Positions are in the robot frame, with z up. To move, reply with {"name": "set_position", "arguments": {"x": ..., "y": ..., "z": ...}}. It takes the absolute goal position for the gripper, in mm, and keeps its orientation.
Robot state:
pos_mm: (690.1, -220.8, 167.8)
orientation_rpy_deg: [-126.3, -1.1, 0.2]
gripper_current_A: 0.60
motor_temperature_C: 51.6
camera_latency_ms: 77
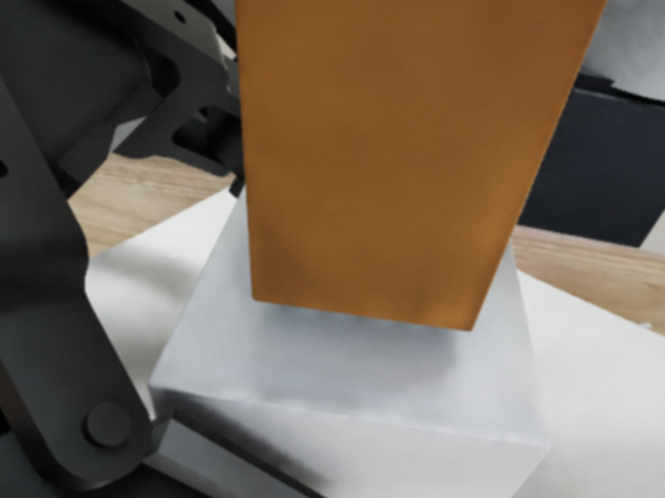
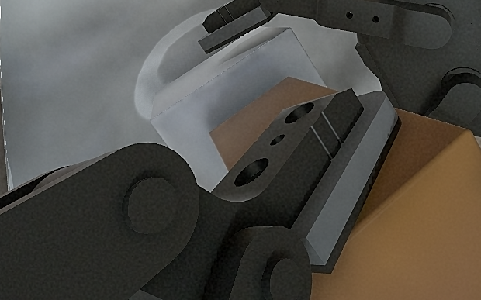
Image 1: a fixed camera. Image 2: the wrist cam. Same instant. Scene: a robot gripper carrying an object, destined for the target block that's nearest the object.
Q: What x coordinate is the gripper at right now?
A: 690.1 mm

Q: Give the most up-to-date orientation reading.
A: [-126.3, -1.1, 0.2]

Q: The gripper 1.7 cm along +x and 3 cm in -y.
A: {"name": "set_position", "arguments": {"x": 707.1, "y": -250.8, "z": 167.8}}
